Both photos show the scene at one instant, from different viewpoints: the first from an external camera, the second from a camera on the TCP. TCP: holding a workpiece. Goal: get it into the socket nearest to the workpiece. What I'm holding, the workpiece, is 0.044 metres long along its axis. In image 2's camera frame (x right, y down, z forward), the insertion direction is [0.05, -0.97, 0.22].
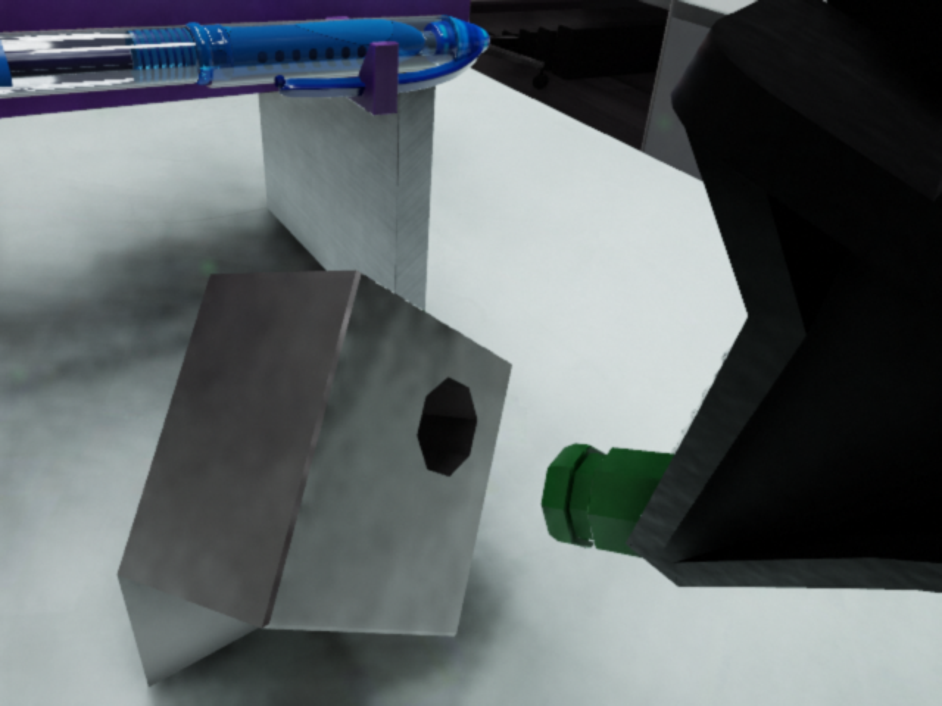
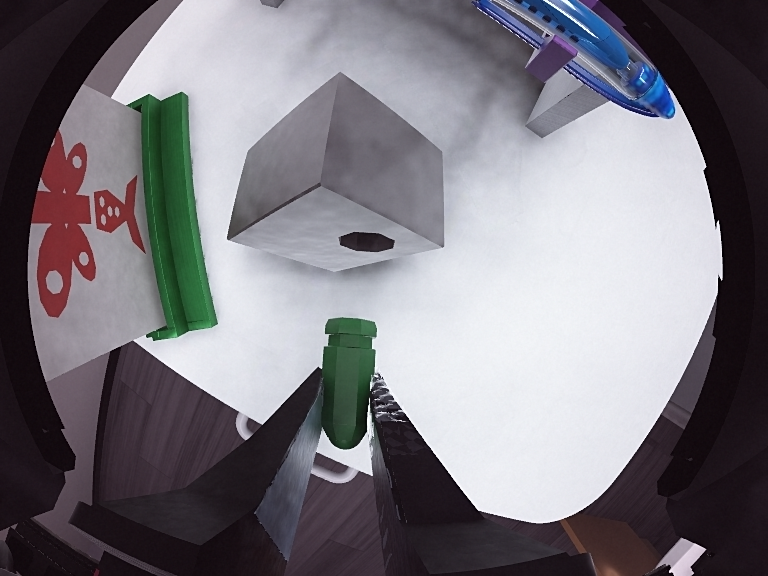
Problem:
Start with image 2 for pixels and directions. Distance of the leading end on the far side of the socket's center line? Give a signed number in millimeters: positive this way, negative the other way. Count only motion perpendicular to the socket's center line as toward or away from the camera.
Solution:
8.9
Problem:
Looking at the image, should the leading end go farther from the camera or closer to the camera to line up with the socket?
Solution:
Closer
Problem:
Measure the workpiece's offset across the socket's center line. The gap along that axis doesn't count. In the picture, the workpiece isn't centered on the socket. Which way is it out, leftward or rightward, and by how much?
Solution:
Leftward, 3.0 mm
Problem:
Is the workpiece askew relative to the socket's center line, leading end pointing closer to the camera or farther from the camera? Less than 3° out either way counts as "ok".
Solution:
ok
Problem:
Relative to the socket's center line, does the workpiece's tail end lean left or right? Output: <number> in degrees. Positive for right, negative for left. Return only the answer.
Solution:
0
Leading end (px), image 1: (563, 493)
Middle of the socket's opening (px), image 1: (448, 427)
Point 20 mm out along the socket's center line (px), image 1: (538, 437)
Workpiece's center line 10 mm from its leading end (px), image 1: (615, 501)
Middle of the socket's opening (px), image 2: (366, 242)
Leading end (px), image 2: (352, 321)
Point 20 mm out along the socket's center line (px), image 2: (362, 302)
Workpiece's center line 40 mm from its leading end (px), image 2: (345, 438)
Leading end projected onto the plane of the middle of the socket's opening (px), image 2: (357, 250)
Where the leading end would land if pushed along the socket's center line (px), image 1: (450, 474)
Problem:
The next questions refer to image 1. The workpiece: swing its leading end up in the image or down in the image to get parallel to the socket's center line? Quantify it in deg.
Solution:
Up, 1°
